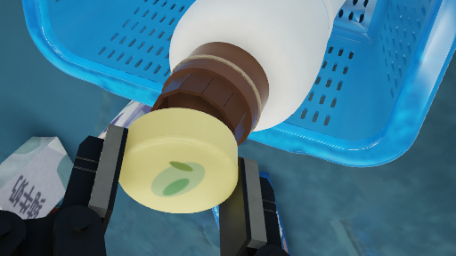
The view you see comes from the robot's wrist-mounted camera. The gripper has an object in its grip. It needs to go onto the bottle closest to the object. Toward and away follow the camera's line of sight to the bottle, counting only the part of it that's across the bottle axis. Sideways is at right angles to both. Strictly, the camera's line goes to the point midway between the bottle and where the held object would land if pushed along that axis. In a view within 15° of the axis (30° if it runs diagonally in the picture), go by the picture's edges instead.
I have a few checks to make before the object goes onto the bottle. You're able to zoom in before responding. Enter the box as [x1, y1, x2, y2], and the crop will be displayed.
[60, 60, 240, 240]
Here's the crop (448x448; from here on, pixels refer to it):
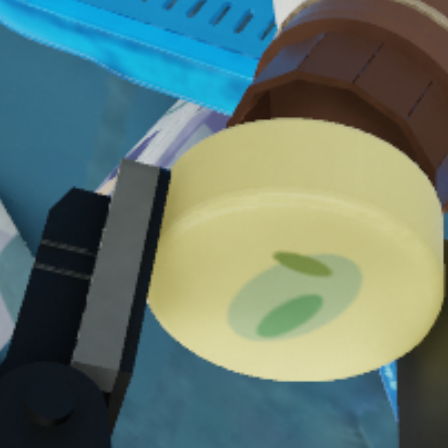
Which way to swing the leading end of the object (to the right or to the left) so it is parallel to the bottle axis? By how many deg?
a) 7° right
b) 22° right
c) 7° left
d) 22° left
b
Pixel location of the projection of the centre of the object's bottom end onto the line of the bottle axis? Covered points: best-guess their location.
[298, 215]
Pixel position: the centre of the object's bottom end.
[301, 216]
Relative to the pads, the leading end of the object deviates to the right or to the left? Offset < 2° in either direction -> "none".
none
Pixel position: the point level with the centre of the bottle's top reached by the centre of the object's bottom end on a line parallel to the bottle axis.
[332, 172]
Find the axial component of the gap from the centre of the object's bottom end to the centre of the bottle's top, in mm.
10.9 mm
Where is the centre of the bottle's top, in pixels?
[330, 171]
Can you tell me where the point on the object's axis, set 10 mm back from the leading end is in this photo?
[296, 271]
